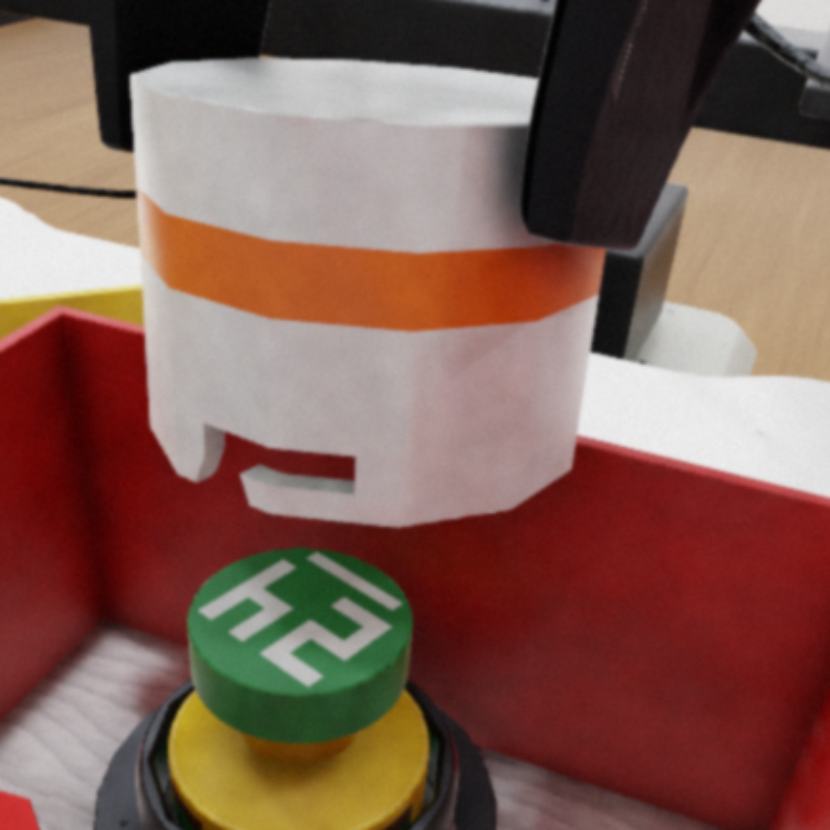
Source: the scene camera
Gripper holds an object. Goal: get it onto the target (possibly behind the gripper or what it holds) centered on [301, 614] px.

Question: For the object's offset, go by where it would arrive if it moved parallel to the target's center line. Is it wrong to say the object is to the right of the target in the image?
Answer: No

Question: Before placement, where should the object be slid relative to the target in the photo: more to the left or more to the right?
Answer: It should be slid more to the left.

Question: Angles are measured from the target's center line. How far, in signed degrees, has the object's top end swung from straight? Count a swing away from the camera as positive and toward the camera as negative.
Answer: +7°

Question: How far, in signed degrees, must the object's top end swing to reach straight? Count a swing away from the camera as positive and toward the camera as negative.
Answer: -7°

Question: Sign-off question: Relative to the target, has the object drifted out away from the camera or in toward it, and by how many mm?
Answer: Out away from the camera, 21.1 mm
